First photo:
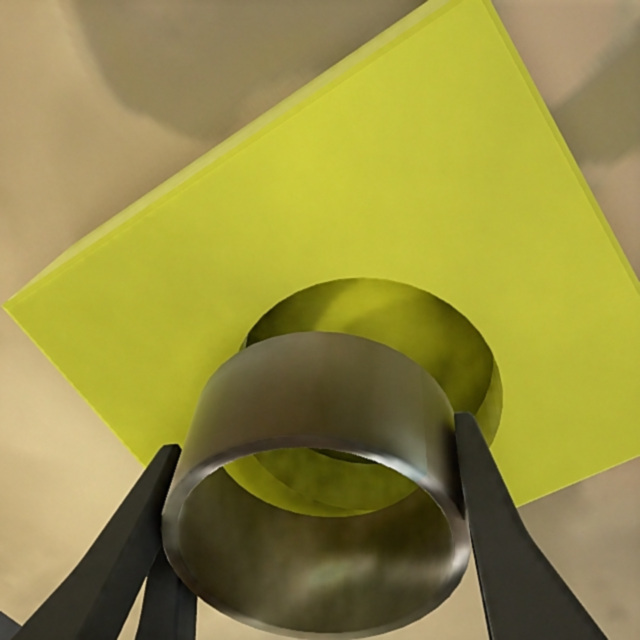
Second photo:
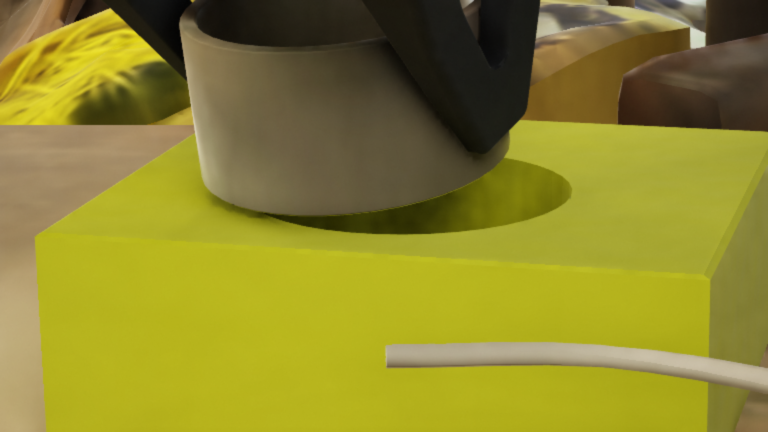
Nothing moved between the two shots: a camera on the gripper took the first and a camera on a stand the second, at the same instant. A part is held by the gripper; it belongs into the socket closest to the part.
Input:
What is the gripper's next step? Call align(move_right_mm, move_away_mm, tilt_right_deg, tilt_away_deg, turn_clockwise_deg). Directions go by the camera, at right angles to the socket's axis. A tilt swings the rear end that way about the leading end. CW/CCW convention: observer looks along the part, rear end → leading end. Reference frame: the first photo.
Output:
align(7.4, -6.3, -2, -8, 0)
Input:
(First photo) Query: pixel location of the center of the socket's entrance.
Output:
(364, 403)
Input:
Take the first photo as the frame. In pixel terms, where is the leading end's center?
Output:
(324, 437)
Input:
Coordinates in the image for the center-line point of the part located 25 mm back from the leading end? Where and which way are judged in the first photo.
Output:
(315, 531)
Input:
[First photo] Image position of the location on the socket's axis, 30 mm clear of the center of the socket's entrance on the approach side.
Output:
(356, 493)
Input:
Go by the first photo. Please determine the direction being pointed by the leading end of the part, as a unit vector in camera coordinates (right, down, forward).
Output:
[0.07, -0.56, 0.83]
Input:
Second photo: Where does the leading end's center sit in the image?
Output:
(355, 157)
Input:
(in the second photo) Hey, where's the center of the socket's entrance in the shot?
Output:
(408, 189)
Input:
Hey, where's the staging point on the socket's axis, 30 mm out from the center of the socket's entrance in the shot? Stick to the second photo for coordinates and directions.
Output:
(406, 24)
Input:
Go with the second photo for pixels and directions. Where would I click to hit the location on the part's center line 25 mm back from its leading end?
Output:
(339, 24)
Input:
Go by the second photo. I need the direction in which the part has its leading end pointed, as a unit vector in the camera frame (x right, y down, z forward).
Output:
[0.11, 0.92, 0.37]
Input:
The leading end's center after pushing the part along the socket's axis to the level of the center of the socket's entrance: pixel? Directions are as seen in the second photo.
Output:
(356, 187)
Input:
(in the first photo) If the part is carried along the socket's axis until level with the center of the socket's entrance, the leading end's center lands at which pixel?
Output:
(326, 422)
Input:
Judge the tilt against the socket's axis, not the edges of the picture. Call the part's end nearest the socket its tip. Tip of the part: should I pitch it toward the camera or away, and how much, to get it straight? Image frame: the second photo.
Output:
Toward, 7°
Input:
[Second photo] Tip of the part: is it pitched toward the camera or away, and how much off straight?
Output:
Away, 7°
